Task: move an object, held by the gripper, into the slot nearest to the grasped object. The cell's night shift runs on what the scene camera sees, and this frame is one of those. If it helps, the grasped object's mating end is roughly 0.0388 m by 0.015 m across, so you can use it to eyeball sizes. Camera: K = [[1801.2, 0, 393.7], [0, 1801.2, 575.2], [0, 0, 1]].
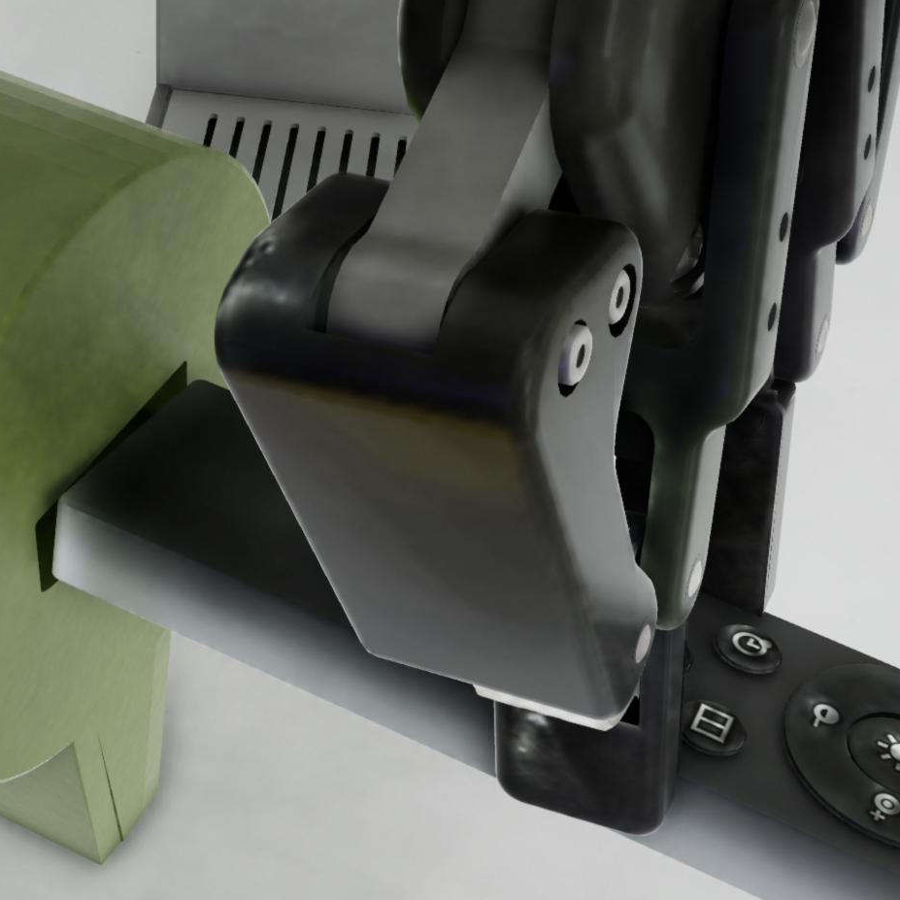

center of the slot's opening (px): [116, 477]
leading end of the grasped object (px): [124, 475]
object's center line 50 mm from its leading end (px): [439, 613]
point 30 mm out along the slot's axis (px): [299, 554]
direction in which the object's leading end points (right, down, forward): [-0.90, -0.39, 0.21]
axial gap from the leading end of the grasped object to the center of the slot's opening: 1.8 mm
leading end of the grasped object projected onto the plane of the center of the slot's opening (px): [113, 471]
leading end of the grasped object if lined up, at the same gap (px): [127, 481]
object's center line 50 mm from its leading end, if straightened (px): [439, 608]

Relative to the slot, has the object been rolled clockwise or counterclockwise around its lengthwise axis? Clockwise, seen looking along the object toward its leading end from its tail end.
clockwise

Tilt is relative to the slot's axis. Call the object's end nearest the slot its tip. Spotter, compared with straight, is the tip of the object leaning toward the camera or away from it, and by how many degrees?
Toward the camera, 2.0°

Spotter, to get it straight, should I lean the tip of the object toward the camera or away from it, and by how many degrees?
Away from the camera, 2.0°

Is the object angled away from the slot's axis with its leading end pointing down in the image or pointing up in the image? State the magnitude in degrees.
up, 0.7°

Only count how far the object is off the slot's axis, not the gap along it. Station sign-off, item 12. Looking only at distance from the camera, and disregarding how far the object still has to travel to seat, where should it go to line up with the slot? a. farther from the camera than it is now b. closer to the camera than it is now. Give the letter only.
a

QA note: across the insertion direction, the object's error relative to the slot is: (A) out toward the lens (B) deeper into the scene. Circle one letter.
A
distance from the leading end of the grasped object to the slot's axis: 1.8 mm
